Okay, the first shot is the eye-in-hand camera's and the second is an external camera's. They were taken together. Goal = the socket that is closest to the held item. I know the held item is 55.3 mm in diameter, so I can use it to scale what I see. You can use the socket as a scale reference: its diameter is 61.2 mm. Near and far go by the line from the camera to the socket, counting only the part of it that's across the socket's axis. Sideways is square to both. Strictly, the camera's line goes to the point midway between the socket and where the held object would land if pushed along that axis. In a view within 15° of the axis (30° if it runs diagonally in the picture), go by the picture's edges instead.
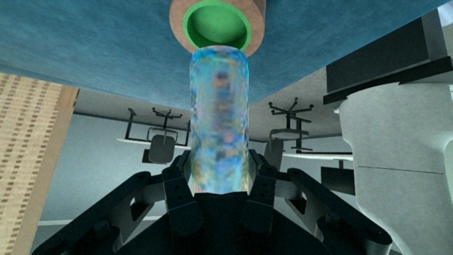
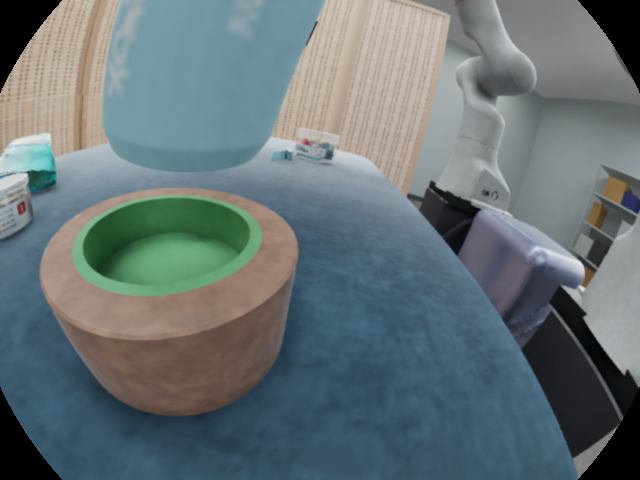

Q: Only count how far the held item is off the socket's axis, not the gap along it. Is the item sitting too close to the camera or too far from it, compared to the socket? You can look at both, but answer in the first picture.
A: Too close

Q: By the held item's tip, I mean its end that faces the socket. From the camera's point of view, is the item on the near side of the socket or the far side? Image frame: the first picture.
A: The near side.

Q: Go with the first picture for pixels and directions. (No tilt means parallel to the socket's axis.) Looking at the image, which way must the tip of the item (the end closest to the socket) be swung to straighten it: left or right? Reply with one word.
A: right

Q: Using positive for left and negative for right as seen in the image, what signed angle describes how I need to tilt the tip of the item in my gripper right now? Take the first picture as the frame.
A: -7.7°

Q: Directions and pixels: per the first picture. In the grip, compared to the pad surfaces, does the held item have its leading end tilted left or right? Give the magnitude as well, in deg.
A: Right, 0.1°

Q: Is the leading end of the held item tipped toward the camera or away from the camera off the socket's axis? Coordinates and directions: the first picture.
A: Toward

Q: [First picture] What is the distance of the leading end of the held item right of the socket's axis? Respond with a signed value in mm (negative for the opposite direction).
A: 4.9

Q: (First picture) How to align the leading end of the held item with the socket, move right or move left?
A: Left
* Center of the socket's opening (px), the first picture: (217, 35)
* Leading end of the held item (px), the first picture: (219, 58)
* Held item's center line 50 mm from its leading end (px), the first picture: (219, 111)
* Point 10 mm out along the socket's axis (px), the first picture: (216, 43)
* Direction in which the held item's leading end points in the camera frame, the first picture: [0.00, -1.00, -0.05]
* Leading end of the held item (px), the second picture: (185, 135)
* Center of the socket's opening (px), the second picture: (165, 227)
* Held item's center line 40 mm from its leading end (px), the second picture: (216, 12)
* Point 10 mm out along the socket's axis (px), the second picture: (163, 200)
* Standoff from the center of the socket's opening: 30.6 mm
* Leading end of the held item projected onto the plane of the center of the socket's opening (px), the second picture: (183, 221)
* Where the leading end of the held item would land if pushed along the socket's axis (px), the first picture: (222, 30)

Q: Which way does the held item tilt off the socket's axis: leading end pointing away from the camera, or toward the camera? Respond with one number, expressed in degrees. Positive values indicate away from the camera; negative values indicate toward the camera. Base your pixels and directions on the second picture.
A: 15.5

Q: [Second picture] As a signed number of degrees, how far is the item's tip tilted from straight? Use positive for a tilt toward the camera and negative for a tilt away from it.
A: -15.5°

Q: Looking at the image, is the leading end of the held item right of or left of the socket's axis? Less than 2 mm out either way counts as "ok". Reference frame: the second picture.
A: Right

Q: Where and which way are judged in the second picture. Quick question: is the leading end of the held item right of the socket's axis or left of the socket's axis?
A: Right
